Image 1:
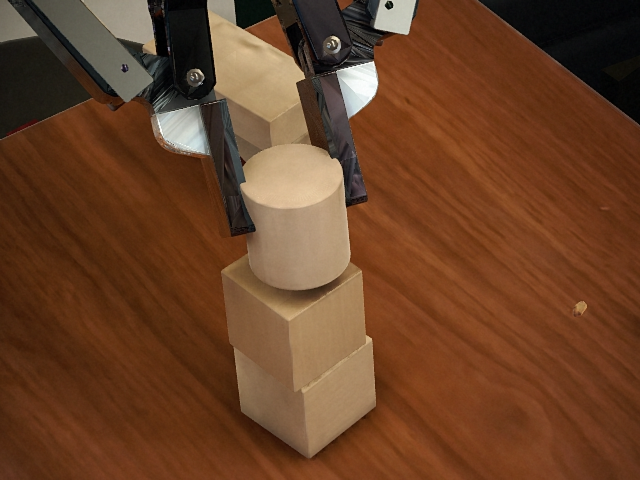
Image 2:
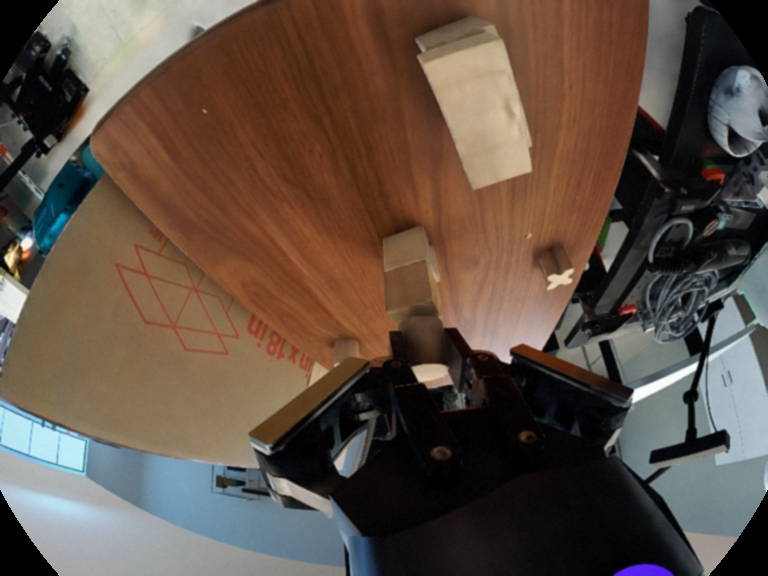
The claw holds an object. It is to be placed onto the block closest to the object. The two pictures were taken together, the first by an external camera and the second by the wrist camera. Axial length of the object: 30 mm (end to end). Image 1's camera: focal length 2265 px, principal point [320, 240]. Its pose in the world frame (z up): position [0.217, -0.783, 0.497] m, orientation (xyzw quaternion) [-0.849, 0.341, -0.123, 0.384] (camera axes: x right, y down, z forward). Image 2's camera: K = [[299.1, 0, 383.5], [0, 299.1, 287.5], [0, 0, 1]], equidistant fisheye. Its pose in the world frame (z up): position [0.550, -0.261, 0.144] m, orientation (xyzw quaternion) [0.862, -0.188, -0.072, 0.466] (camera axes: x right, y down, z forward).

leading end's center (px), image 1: [299, 258]
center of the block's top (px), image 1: [291, 269]
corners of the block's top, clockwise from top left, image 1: [218, 269], [294, 220], [364, 269], [287, 320]
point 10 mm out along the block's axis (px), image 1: [289, 243]
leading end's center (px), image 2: [420, 327]
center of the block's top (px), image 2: [415, 317]
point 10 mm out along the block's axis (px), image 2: [417, 332]
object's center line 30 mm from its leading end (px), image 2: [425, 373]
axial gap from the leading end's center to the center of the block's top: 6 mm
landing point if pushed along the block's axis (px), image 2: [419, 318]
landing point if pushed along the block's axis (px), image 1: [301, 272]
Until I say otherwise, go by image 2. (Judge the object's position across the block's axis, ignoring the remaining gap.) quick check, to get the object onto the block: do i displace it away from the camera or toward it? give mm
toward the camera, 3 mm
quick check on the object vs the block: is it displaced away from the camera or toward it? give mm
away from the camera, 3 mm
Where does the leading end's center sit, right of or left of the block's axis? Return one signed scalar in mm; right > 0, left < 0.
2
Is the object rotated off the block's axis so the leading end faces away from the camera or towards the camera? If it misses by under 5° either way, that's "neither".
neither
